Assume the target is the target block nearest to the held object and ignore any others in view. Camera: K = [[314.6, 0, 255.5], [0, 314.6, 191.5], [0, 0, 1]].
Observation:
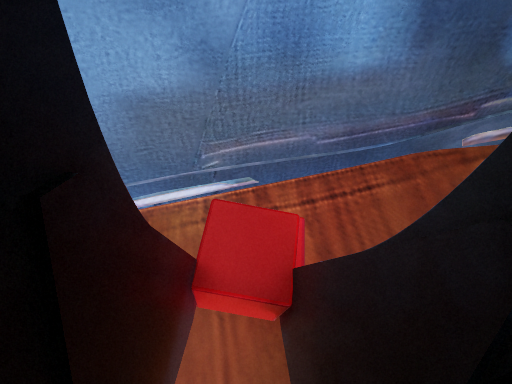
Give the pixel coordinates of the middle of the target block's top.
(272, 243)
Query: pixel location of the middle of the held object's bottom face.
(242, 273)
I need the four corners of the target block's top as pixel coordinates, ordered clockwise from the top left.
(243, 213), (305, 216), (305, 278), (235, 274)
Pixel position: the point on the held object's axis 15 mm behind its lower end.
(245, 262)
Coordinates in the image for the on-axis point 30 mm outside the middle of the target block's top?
(270, 210)
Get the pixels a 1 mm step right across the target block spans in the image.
2.2
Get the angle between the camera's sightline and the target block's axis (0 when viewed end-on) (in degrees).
24
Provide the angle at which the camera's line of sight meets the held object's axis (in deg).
16
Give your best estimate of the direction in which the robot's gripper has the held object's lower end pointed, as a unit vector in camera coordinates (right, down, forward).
[-0.11, 0.49, 0.86]
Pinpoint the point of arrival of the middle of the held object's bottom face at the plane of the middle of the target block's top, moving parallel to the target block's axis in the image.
(245, 284)
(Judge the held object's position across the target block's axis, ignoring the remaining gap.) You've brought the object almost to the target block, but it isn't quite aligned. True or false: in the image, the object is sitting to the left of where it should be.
True
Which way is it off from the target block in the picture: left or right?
Left
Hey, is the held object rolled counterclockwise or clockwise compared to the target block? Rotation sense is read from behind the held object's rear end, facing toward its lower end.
clockwise
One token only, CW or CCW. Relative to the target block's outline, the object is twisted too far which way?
CW
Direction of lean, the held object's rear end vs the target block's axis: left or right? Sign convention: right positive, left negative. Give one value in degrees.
9
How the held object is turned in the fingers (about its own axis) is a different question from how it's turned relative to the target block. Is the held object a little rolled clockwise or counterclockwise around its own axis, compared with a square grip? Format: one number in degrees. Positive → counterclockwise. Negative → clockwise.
-5
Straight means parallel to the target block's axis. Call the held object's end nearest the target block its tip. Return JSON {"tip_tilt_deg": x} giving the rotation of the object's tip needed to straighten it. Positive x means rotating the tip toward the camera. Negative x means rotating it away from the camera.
{"tip_tilt_deg": 5}
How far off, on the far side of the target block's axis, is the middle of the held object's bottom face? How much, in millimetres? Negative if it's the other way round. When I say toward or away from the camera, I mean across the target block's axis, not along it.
-16
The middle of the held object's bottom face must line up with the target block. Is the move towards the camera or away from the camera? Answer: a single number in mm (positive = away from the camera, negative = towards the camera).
16
